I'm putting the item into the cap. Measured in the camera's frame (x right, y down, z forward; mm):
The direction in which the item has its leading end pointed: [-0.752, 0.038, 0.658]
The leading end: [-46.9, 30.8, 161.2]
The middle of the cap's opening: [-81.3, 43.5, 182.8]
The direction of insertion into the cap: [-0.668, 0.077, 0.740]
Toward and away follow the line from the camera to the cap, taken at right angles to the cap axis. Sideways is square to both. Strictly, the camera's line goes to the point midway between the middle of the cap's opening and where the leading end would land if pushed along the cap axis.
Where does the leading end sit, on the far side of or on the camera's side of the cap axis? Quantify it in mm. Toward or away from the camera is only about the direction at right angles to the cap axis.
far side, 7.3 mm
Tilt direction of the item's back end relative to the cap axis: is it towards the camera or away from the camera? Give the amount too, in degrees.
away, 7°
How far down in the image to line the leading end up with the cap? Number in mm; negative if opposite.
12.8
